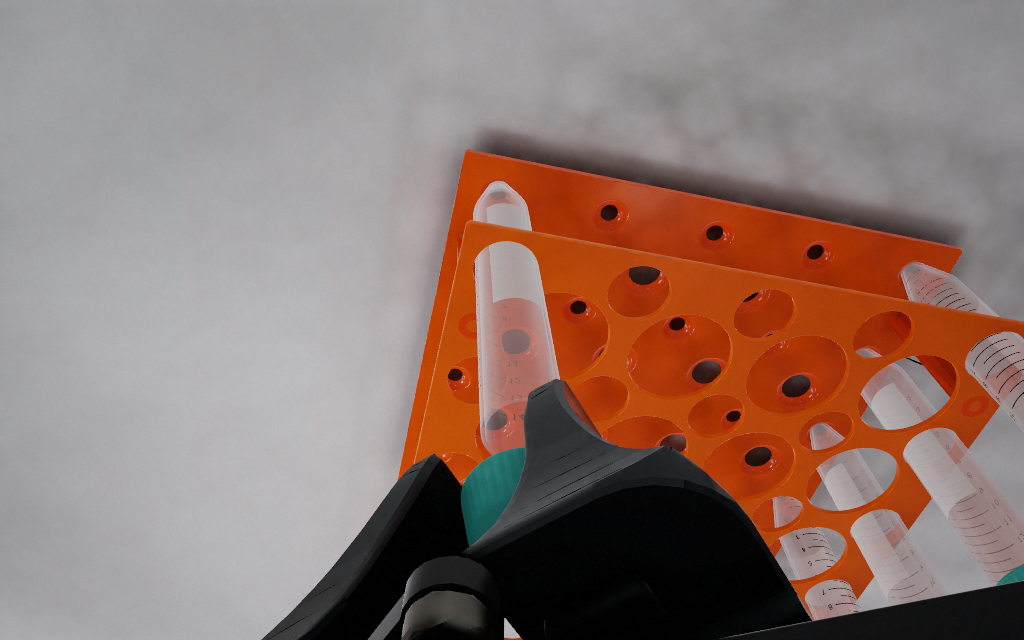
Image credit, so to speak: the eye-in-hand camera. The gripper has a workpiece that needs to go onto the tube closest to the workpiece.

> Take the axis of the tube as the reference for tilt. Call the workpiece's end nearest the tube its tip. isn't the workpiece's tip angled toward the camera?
no
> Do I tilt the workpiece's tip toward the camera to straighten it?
Yes.
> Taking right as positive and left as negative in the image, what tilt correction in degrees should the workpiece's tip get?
5°
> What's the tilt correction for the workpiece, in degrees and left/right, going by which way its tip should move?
5° right
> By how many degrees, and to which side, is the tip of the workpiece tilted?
5° to the left
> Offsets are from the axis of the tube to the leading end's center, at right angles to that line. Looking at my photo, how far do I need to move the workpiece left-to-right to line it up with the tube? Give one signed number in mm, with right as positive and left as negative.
+2 mm
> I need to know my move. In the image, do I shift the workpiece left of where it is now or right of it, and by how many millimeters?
Right of it, 2 mm
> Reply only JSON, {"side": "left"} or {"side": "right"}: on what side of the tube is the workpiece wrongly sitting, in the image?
{"side": "left"}
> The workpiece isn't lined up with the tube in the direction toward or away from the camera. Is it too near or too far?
Too far
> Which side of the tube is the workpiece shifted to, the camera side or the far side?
The far side, 2 mm.
